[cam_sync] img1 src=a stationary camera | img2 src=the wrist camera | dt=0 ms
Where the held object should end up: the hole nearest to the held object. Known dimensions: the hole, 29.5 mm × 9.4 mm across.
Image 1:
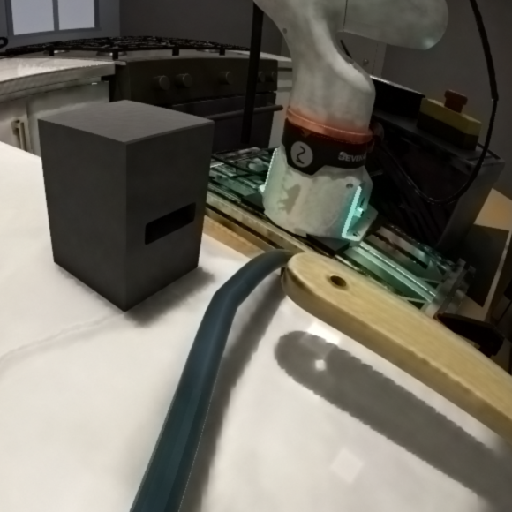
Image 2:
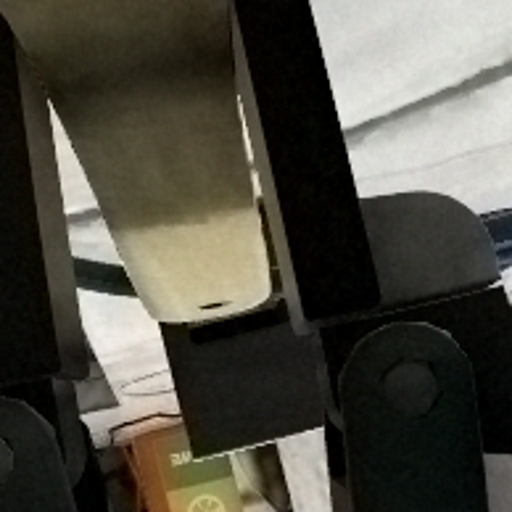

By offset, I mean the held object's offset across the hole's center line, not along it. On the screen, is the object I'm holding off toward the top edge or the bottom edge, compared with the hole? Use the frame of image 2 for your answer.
bottom

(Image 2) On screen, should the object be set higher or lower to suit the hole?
higher

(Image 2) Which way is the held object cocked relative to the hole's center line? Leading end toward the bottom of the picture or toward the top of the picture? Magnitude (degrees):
1° down

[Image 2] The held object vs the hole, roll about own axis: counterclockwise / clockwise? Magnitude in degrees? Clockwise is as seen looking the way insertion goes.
3° clockwise

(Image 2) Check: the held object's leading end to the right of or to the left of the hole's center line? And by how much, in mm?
9 mm left

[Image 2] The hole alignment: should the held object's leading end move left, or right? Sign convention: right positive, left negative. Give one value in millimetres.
9

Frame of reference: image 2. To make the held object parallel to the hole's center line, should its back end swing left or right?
right

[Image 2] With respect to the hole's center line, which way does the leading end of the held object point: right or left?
right

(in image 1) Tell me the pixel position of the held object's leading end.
[287, 265]

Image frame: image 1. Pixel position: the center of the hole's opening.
[171, 222]

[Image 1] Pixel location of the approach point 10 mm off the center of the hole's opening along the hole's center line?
[191, 232]

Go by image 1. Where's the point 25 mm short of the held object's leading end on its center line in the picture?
[350, 300]

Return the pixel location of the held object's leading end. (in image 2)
[211, 302]

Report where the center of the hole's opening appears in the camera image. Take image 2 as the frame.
[238, 318]

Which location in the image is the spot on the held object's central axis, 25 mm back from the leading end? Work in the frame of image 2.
[205, 283]

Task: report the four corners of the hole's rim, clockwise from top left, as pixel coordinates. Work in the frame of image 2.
[184, 315], [283, 290], [291, 320], [192, 345]

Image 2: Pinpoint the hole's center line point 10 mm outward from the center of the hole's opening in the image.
[240, 313]

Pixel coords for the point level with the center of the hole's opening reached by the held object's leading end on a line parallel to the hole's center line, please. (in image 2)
[207, 327]

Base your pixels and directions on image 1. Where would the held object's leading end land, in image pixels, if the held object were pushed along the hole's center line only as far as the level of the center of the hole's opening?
[186, 214]
